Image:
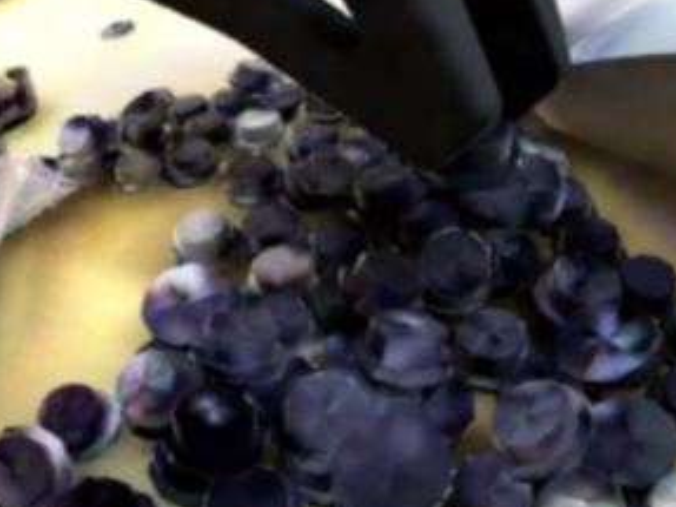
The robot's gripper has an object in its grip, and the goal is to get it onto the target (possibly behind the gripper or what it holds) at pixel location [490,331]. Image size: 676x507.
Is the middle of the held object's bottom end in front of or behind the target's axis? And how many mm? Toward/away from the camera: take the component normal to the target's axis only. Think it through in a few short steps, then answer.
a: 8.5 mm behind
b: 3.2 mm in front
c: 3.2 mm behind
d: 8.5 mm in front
Bottom at (466, 156), target at (490, 331)
Gap along the axis ≈ 21.9 mm
Pushed straight on, it lands at (465, 285)
Its miss has a component of 44.8 px away from the viewer
Scale that way ≈ 5.27 px/mm
Offset = 44.8 / 5.27 = 8.5 mm
Final answer: a

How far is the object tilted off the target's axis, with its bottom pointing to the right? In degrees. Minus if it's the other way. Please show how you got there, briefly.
Bottom at (466, 156)
10 mm back along its center line: (474, 86)
If it were straight, that would be at (465, 82)
The difference has a component of 8.5 px to the right
At about 8.77 px/mm, that's 8.5 / 8.77 = 1.0 mm
Its tail end leans asin(1.0 / 10) = 6° that way, so its bottom points to the left
Final answer: -6

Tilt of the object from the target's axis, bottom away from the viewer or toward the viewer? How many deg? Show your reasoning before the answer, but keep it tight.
Bottom at (466, 156)
10 mm back along its center line: (474, 86)
If it were straight, that would be at (465, 82)
The difference has a component of 3.4 px toward the viewer
At about 4.01 px/mm, that's 3.4 / 4.01 = 0.8 mm
Its tail end leans asin(0.8 / 10) = 5° that way, so its bottom points away from the viewer
Final answer: 5° away

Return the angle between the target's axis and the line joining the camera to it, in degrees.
42

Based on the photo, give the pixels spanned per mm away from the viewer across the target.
5.6

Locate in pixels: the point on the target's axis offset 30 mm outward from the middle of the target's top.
(501, 136)
